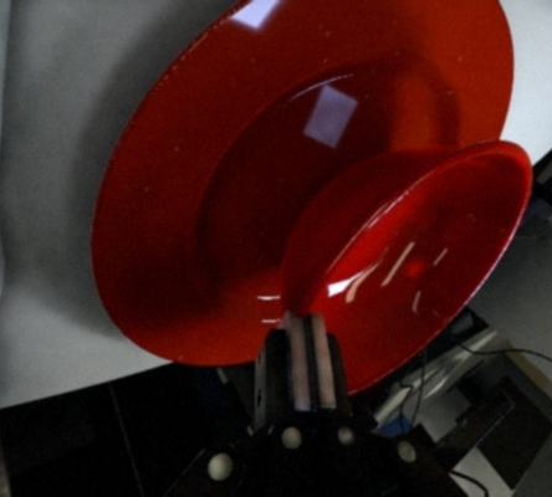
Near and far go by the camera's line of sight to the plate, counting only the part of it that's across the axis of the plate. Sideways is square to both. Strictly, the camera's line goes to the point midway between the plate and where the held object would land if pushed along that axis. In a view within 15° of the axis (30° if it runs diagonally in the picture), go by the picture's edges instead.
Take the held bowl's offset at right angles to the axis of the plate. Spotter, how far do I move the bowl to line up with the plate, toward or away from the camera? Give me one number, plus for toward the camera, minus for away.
+2.4 mm

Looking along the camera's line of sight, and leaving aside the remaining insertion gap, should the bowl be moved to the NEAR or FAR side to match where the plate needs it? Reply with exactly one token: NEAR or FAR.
NEAR

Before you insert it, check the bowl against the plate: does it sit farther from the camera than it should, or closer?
Farther

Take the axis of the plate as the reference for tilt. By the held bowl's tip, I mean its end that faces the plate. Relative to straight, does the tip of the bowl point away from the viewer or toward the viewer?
away

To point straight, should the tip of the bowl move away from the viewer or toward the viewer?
toward

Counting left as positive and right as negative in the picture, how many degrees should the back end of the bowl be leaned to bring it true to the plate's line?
4.1°

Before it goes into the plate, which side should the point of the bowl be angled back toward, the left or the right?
It should be angled back toward the right.

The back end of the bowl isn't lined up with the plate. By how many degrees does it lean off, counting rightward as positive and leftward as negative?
+4.1°
